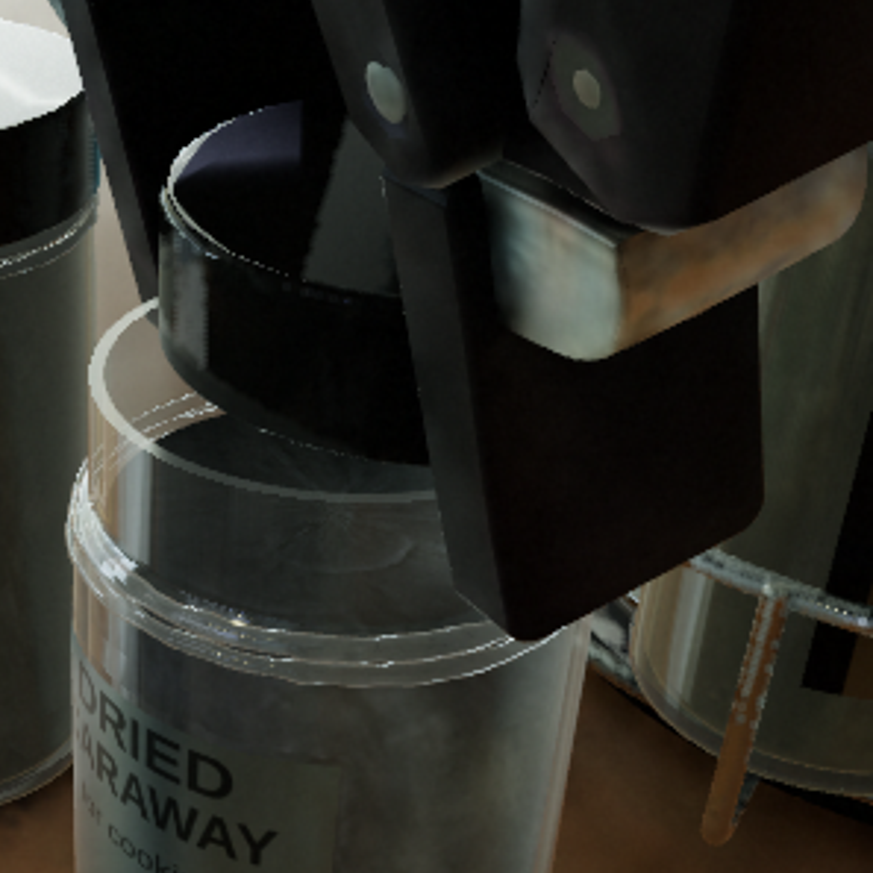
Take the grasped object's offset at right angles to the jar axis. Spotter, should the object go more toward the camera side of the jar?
Yes

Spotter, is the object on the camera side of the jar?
No

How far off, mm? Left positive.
-7.1 mm

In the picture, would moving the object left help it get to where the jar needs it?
Yes

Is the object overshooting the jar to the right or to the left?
right
